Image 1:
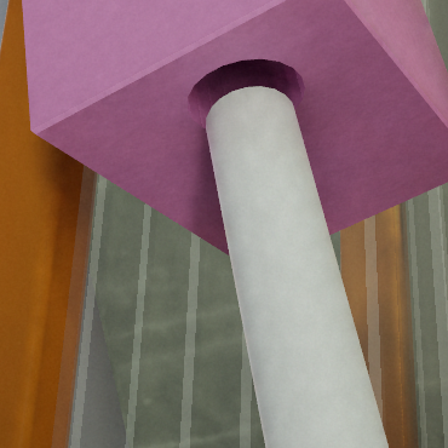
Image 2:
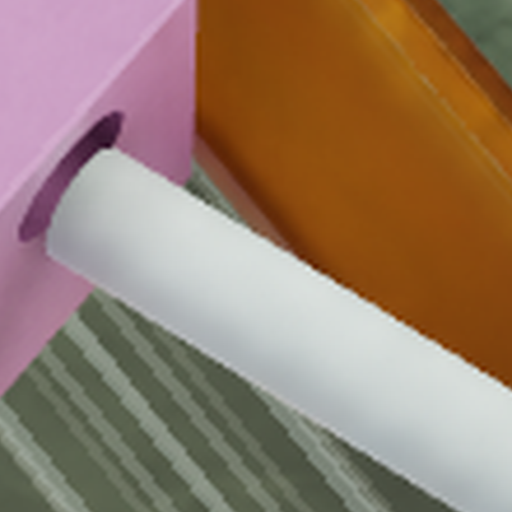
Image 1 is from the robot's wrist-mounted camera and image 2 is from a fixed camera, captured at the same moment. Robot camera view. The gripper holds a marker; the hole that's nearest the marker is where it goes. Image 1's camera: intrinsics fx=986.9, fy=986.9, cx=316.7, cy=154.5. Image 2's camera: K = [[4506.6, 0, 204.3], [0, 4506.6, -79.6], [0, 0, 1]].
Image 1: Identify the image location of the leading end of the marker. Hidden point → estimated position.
(250, 120)

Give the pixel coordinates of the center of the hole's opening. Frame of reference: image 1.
(246, 98)

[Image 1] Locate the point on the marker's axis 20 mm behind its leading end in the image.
(285, 270)

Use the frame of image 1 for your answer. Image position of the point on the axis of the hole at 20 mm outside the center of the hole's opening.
(283, 264)

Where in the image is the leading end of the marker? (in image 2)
(83, 202)

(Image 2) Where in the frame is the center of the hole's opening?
(71, 176)

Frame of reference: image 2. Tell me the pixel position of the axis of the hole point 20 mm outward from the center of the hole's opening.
(277, 337)

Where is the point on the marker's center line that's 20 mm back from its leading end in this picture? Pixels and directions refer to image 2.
(299, 336)

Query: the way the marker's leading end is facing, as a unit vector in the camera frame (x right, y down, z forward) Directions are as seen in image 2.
[-0.81, -0.48, 0.33]

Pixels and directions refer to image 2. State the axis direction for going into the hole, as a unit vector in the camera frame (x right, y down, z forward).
[-0.78, -0.59, 0.23]

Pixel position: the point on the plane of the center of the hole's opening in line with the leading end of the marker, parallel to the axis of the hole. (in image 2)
(65, 188)

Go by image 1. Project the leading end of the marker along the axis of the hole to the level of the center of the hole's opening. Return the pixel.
(247, 107)

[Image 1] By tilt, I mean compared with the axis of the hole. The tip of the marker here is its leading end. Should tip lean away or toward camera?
toward

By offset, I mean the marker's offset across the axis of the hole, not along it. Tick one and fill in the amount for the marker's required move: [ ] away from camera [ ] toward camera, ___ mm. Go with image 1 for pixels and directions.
Toward camera, 2 mm

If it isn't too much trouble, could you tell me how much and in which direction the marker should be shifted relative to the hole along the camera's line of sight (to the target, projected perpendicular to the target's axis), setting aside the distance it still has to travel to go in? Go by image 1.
2 mm toward the camera
